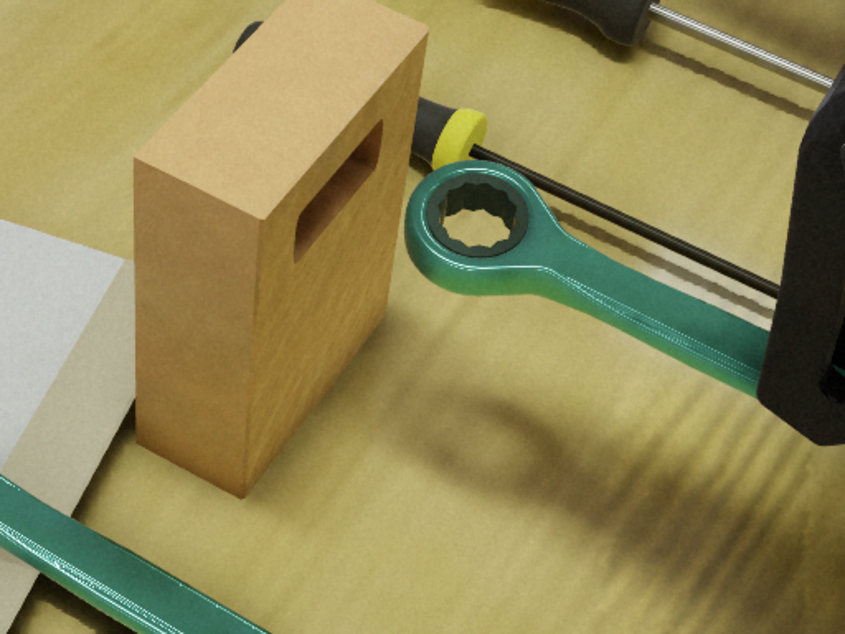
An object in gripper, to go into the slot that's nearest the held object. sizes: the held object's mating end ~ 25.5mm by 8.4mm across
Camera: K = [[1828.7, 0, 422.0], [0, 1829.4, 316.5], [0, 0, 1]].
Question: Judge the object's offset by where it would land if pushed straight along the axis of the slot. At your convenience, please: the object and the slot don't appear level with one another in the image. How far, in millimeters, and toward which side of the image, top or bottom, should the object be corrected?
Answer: Toward the bottom, 4.6 mm
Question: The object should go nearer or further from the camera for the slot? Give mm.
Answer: Nearer, 9.4 mm.
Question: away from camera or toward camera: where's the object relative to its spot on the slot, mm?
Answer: away from camera, 9.4 mm
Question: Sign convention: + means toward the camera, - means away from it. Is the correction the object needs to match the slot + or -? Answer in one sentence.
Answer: The correction is +.
